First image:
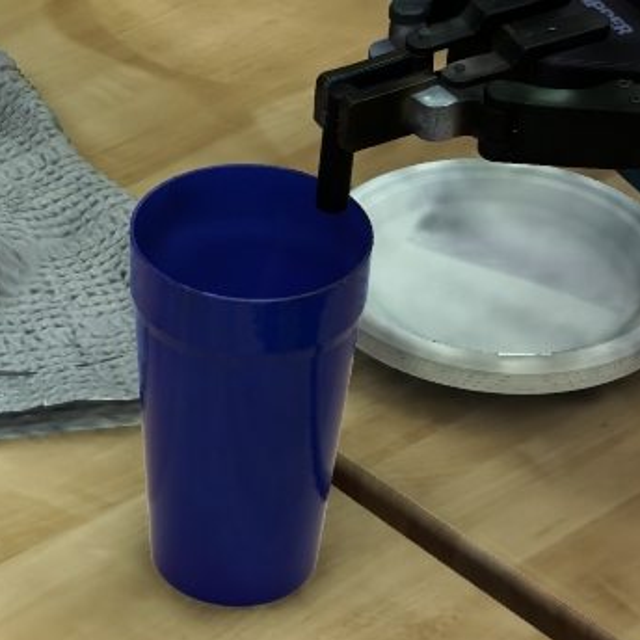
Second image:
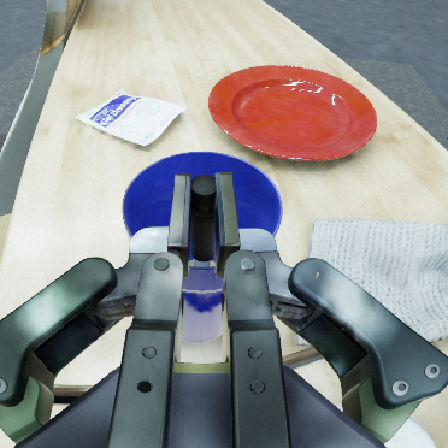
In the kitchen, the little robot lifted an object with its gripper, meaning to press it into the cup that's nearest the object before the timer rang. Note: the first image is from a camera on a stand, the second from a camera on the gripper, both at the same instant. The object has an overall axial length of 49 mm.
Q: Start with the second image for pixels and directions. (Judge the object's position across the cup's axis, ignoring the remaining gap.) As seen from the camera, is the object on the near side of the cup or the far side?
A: near

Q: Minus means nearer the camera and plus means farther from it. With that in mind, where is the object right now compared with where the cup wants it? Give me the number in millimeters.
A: -33.6 mm

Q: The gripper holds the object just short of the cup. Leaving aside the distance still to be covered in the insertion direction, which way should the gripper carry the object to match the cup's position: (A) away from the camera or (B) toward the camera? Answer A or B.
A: A

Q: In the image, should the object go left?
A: Yes

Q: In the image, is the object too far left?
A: No
